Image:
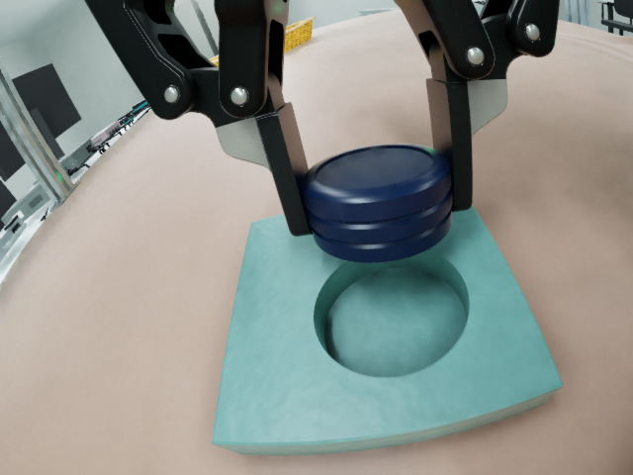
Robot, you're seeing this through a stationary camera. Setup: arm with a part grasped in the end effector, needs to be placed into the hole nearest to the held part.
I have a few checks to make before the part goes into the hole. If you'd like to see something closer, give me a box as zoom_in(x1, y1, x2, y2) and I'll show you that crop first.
zoom_in(220, 90, 560, 430)
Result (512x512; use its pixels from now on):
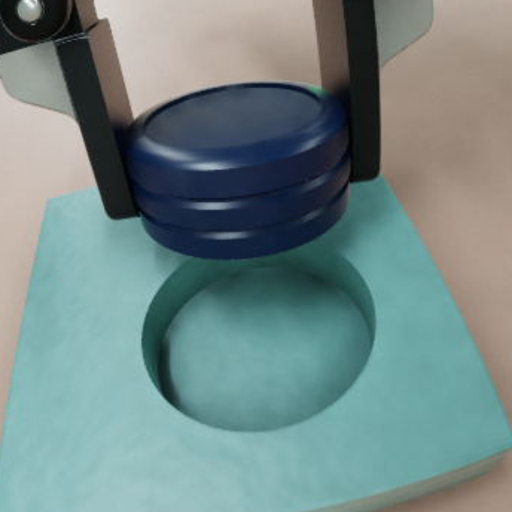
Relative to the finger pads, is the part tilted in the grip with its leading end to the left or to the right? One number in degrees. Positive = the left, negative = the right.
0
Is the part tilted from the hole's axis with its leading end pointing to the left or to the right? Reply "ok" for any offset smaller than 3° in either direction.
Left
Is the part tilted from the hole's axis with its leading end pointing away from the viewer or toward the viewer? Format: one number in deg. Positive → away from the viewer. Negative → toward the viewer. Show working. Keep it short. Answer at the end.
If it were straight, the part would be seen about 50° from end-on
It's seen about 60° from end-on
Its upper end leans 60 - 50 = 10° away from the viewer, so its leading end points toward the viewer
=> -10
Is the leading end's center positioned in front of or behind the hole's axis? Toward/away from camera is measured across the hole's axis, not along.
Behind
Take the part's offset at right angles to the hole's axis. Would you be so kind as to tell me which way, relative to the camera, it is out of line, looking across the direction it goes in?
Away from the camera
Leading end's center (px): (244, 198)
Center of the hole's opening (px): (256, 319)
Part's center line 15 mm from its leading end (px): (235, 133)
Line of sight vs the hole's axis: 35°
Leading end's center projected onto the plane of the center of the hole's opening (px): (251, 231)
